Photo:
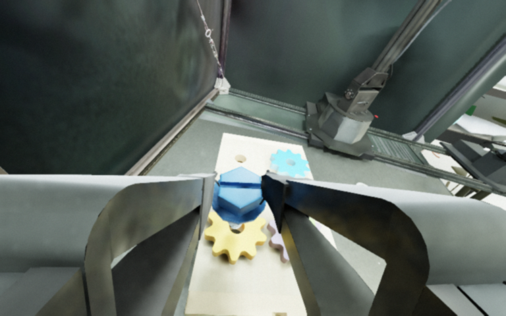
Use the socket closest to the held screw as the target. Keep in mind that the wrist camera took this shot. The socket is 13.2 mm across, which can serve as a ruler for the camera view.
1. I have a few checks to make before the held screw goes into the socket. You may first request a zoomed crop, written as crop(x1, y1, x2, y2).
crop(170, 160, 270, 260)
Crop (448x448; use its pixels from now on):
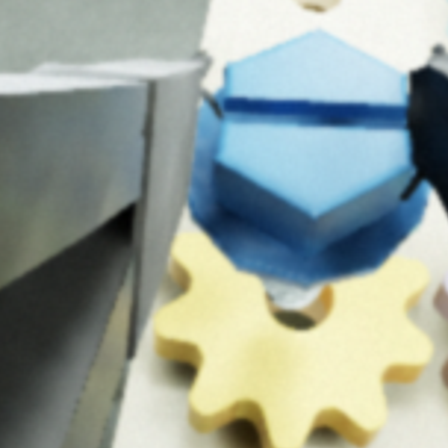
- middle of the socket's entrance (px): (299, 295)
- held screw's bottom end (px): (293, 280)
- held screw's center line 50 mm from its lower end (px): (315, 146)
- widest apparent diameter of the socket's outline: 69 px
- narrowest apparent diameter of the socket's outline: 65 px
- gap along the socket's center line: 13.0 mm
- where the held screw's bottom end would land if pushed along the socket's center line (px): (284, 313)
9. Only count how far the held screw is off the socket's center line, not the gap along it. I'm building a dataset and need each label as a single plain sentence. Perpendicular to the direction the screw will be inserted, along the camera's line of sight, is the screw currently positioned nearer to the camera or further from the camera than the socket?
It is positioned nearer to the camera.
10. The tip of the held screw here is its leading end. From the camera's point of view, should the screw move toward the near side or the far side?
Toward the far side.
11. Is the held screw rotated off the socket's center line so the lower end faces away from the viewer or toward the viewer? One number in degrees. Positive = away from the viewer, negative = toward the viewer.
9
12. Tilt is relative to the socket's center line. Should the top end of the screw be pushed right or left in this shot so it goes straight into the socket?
Right.
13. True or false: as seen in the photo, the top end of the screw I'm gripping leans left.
True
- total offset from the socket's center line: 4.7 mm
